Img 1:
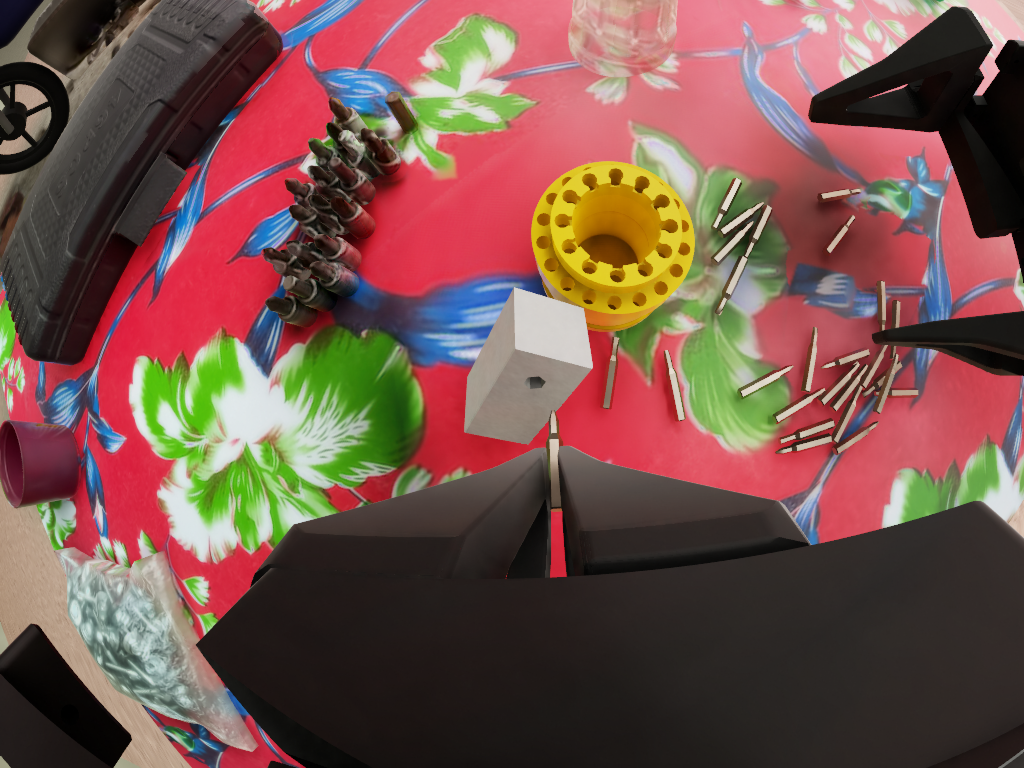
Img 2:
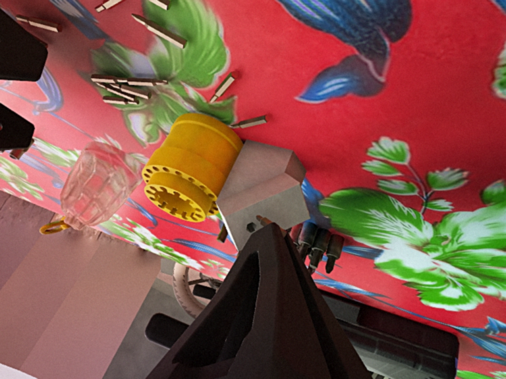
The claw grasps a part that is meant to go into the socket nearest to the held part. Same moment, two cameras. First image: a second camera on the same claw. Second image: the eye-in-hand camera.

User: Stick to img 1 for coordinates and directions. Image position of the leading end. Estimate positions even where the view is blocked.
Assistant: x=553, y=410

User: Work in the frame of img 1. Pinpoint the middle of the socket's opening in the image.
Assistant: x=534, y=382

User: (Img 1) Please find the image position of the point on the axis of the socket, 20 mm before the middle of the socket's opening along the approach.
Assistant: x=537, y=450

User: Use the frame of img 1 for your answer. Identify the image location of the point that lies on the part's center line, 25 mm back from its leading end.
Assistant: x=556, y=502

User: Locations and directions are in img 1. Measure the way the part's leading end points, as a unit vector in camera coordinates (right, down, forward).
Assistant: [0.00, -0.87, 0.49]

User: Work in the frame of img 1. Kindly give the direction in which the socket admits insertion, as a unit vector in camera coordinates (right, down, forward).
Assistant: [-0.01, -0.80, 0.60]

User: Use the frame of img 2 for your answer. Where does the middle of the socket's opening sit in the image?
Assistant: x=251, y=227

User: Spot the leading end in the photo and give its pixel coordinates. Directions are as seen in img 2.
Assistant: x=256, y=216

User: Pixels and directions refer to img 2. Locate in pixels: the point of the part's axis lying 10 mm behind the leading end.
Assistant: x=265, y=222

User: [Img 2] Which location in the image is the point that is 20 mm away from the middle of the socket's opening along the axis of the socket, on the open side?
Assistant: x=263, y=245

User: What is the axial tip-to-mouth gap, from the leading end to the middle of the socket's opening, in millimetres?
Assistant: 4.7 mm

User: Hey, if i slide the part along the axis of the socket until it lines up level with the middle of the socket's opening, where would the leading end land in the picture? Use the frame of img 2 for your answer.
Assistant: x=254, y=212

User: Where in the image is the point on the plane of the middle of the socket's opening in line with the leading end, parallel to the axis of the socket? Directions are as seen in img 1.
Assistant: x=552, y=396

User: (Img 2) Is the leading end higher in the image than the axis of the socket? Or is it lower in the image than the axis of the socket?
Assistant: Higher

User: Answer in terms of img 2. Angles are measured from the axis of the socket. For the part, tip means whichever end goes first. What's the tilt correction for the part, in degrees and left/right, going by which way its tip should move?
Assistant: 6° right

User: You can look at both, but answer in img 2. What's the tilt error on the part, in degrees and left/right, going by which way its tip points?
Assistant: 6° left

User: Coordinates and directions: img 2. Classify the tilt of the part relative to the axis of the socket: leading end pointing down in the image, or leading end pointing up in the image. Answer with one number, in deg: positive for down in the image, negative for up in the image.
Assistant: 4

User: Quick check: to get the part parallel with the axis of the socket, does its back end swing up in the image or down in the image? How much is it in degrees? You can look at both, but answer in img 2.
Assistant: Down, 4 degrees
